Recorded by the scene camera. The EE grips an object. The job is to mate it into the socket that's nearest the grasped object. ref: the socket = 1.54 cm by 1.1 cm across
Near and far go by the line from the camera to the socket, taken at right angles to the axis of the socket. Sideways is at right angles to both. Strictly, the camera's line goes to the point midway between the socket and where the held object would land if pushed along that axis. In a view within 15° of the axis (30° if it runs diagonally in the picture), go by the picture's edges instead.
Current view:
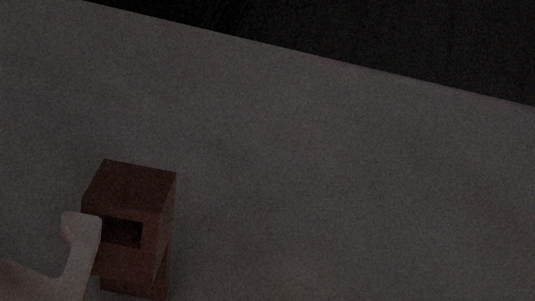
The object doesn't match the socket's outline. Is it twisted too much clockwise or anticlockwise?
clockwise
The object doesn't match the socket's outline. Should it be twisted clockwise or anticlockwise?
anticlockwise
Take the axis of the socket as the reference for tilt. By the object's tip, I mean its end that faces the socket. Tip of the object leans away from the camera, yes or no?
No
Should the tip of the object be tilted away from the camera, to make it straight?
Yes
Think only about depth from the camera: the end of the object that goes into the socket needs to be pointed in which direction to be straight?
Away from the camera
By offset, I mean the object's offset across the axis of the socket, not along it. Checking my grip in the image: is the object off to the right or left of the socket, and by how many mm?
Left, 12 mm
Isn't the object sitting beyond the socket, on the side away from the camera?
No
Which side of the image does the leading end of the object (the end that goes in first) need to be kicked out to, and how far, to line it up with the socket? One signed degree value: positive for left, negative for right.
-7.0°
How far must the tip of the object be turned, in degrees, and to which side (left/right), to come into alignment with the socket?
7.0 degrees, right
